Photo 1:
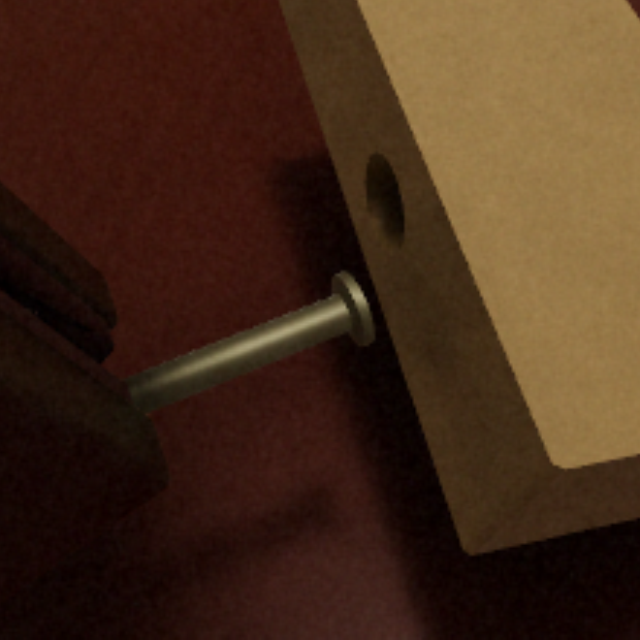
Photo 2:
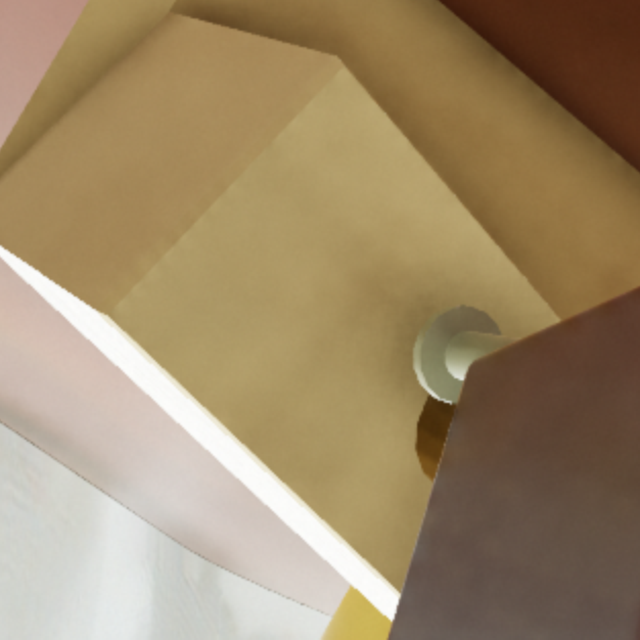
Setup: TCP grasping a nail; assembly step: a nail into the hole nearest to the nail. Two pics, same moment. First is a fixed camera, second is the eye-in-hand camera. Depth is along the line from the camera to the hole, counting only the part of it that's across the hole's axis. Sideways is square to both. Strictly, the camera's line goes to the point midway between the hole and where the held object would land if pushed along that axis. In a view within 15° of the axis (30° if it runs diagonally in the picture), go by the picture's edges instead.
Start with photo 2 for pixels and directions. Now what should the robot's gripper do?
Swing the nail's tail end 8 degrees down in the image and 8 degrees farther from the camera, pivoting on its leading end. Move the nail 4 mm down in the image and 8 mm farther from the camera. Then guide it straight in.
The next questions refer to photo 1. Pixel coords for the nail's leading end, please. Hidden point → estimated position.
(357, 306)
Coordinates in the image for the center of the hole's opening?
(383, 202)
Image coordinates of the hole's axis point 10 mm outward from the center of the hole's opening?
(278, 216)
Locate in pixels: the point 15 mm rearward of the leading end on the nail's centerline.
(191, 373)
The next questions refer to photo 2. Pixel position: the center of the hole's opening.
(475, 426)
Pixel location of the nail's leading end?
(456, 353)
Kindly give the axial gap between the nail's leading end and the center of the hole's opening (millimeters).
5
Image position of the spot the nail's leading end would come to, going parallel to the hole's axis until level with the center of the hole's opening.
(415, 333)
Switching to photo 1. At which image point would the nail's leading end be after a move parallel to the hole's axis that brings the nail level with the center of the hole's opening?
(412, 298)
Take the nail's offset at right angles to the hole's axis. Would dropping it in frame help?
No
